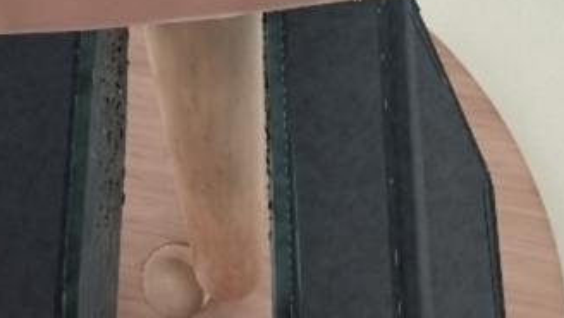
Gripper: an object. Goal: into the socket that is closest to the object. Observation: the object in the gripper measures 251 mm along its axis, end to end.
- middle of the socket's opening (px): (178, 279)
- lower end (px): (228, 266)
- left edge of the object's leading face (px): (194, 267)
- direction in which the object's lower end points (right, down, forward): [0.06, 0.47, 0.88]
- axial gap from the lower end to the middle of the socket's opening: 5.9 mm
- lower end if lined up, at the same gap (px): (183, 271)
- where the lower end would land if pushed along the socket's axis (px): (222, 275)

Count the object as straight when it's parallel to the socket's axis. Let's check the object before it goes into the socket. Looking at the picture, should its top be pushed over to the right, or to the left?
Right

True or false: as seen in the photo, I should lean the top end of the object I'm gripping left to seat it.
False

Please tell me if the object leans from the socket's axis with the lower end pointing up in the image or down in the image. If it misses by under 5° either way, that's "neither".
neither

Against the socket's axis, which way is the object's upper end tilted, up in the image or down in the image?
down

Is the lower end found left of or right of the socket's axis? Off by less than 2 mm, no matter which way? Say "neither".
right

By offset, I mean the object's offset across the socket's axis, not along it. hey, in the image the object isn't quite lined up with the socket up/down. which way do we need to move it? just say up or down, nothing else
down
